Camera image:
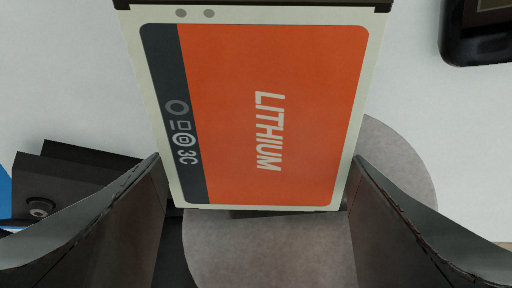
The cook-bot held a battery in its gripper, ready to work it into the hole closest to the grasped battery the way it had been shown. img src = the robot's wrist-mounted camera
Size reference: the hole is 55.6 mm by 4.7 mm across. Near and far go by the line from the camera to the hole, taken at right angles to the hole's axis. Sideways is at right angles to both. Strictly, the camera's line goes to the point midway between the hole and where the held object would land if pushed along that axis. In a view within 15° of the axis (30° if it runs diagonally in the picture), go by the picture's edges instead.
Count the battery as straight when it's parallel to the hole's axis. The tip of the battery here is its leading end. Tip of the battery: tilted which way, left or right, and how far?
13° to the left
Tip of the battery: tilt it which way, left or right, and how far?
13° to the right
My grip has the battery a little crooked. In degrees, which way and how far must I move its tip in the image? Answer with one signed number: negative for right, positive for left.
-13°
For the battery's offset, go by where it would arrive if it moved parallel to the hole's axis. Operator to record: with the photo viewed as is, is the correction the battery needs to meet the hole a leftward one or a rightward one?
Rightward
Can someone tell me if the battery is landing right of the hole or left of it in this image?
It's landing left of it.
